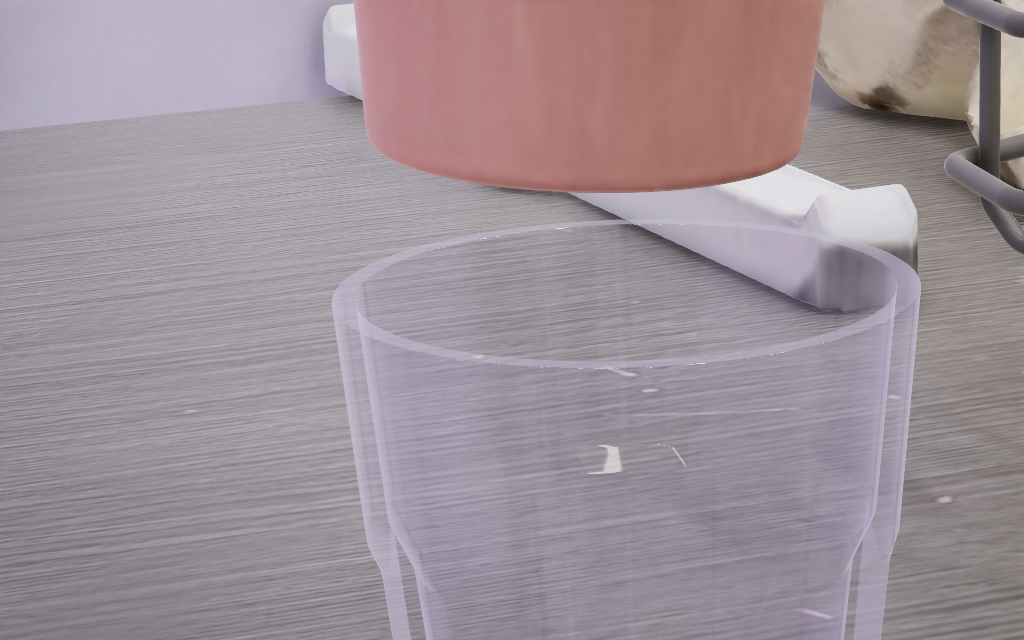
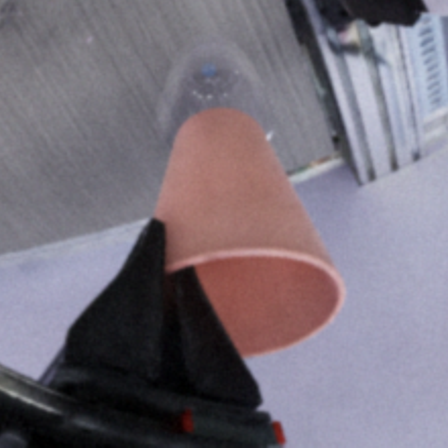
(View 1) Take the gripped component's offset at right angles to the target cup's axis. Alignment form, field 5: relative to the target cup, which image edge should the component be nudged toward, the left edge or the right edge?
Right edge
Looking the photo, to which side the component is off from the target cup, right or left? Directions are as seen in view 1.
Left
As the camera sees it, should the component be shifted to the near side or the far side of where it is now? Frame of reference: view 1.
the far side
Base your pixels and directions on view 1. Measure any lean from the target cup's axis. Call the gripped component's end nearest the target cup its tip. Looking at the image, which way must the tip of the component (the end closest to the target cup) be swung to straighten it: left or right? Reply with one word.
right
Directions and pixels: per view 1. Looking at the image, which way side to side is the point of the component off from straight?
Left
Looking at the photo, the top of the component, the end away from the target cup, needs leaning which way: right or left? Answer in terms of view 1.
left
